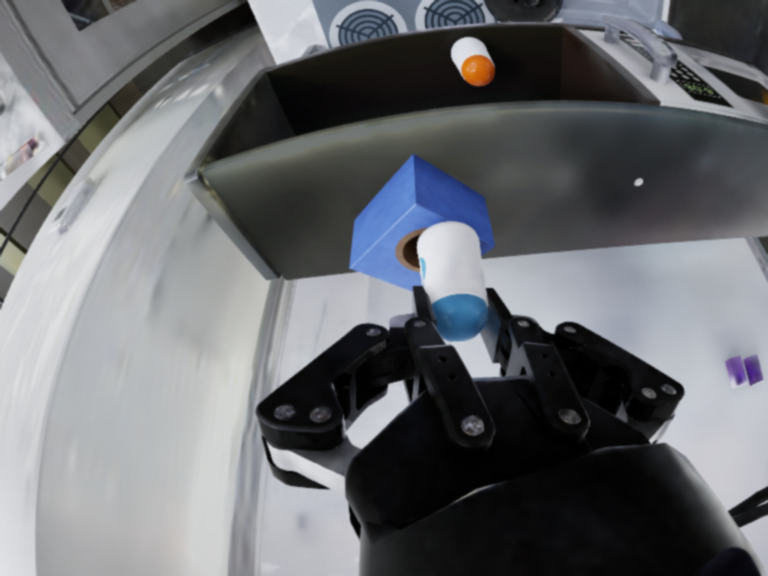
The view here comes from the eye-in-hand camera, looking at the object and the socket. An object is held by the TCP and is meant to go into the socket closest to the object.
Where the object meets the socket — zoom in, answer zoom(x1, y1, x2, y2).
zoom(370, 170, 610, 410)
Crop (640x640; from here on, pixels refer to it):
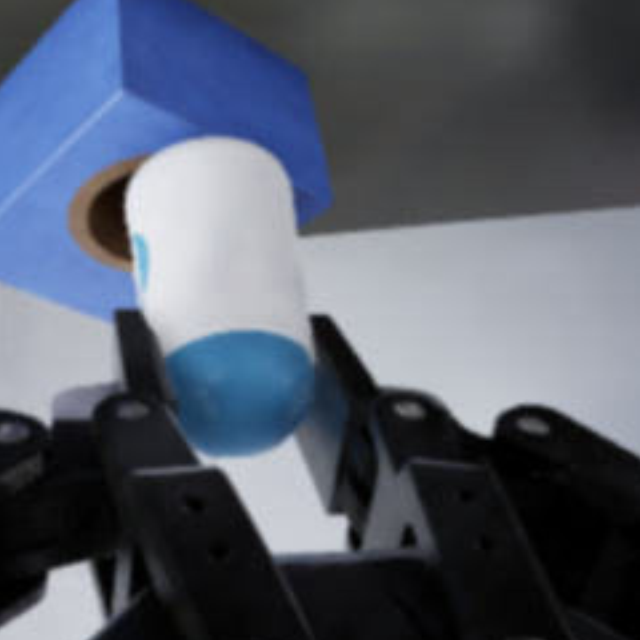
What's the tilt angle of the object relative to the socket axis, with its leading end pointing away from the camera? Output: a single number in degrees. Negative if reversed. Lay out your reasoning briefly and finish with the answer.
If it were straight, the object would be seen about 51° from end-on
It's seen about 46° from end-on
Its tail end leans 51 - 46 = 5° towards the camera, so its leading end points away from the camera
Final answer: 5
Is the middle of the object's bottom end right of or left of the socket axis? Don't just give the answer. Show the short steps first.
Leading end at (207, 191), socket at (169, 219)
Gap along the axis ≈ 3.6 mm
Pushed straight in, it lands at (205, 178)
Its miss has a component of 39.6 px right
Scale that way ≈ 4.62 px/mm
Offset = 39.6 / 4.62 = 8.6 mm
Final answer: Right
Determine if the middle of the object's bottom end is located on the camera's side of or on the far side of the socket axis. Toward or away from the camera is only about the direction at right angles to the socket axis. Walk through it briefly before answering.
Leading end at (207, 191), socket at (169, 219)
Gap along the axis ≈ 3.6 mm
Pushed straight in, it lands at (205, 178)
Its miss has a component of 38.3 px towards the camera
Scale that way ≈ 2.88 px/mm
Offset = 38.3 / 2.88 = 13.3 mm
Final answer: Camera's side
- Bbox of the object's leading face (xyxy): [128, 132, 285, 244]
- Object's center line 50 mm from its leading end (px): (235, 397)
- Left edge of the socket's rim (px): (87, 226)
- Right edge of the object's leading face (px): (285, 183)
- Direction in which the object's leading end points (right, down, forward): [0.02, -0.80, 0.61]
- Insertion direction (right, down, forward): [0.03, -0.85, 0.52]
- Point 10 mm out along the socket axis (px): (171, 256)
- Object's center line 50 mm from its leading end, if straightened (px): (226, 412)
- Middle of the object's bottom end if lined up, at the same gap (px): (170, 232)
